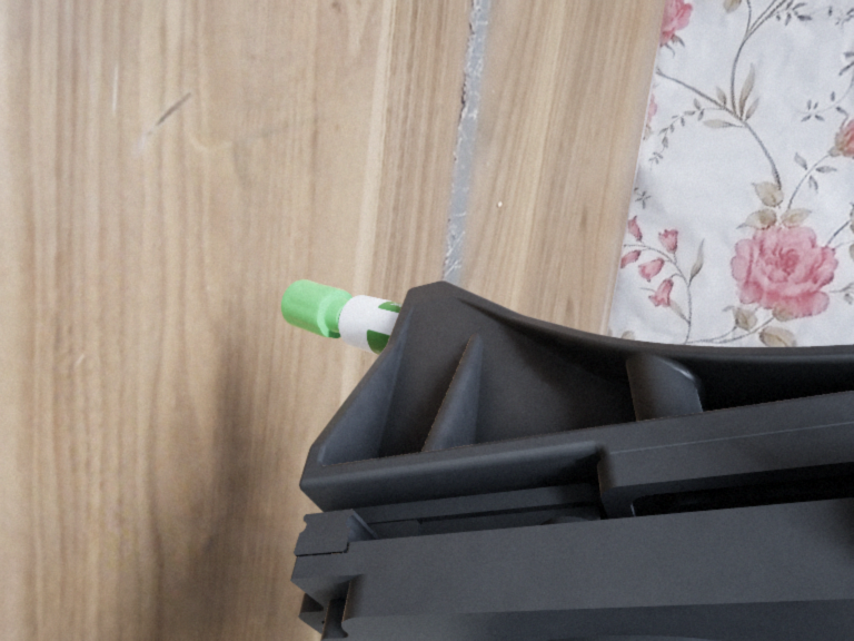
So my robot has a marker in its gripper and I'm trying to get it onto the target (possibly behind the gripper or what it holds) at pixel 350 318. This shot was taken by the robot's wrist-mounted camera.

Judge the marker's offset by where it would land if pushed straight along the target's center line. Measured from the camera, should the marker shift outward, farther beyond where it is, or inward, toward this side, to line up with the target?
Inward
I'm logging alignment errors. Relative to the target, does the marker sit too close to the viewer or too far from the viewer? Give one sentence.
It sits too far from the viewer.
